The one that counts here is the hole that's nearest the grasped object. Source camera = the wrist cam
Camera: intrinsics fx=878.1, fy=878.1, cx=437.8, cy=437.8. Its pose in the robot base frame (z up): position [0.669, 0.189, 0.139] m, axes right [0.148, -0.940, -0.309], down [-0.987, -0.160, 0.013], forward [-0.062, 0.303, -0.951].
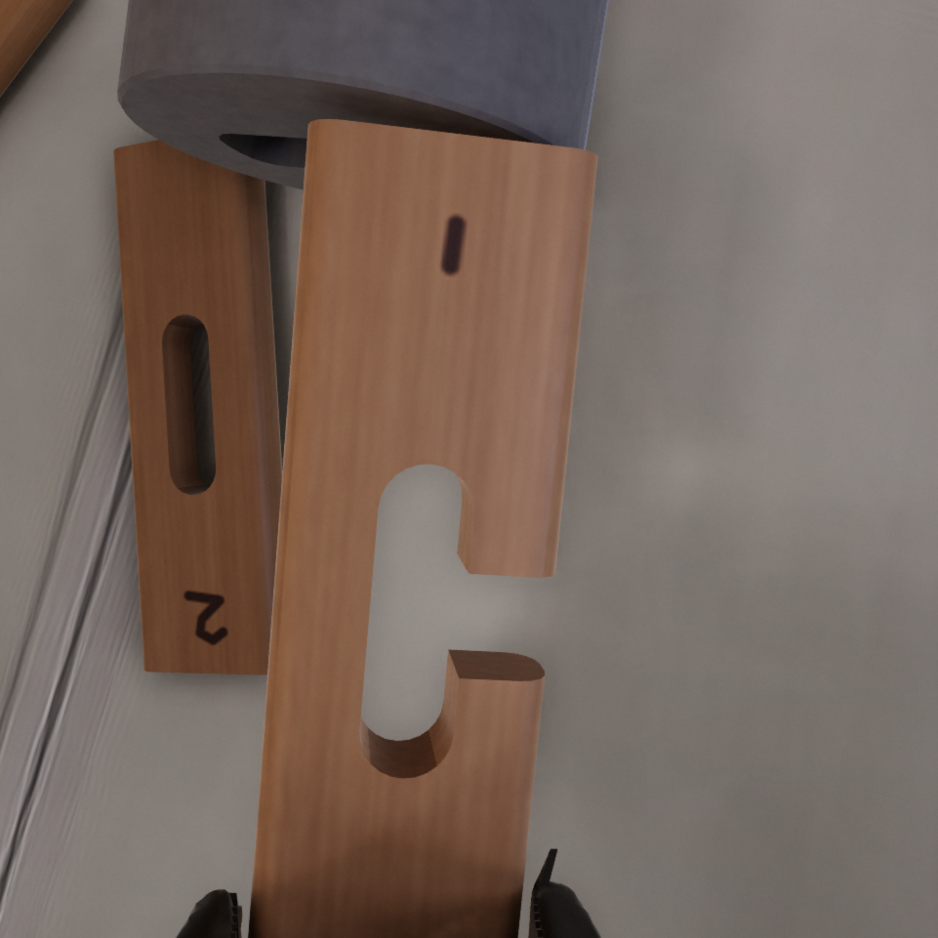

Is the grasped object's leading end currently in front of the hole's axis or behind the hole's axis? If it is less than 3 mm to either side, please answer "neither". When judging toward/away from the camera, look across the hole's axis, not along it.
In front
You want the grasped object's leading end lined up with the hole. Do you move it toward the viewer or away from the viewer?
Away
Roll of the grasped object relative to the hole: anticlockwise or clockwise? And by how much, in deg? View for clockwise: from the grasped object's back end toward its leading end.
Clockwise, 25°
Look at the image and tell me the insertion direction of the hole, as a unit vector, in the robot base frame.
[1.00, 0.00, 0.00]
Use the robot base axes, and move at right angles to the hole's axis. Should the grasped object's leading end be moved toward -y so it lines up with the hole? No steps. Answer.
No
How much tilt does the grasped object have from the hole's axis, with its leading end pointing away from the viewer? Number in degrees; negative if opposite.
-1
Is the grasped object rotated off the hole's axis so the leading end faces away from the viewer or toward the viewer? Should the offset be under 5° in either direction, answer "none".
none
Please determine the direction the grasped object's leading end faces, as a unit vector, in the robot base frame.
[1.00, 0.05, 0.04]
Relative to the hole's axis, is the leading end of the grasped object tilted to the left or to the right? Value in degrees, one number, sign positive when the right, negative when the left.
-4
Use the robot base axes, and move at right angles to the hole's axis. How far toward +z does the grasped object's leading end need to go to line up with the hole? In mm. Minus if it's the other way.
-15.4
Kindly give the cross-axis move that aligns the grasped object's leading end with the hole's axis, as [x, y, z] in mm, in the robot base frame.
[0.0, 17.6, -15.4]
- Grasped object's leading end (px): [454, 144]
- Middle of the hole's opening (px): [354, 157]
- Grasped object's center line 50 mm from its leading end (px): [409, 649]
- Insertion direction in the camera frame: [0.15, -0.99, -0.06]
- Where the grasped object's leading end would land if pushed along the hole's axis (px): [457, 122]
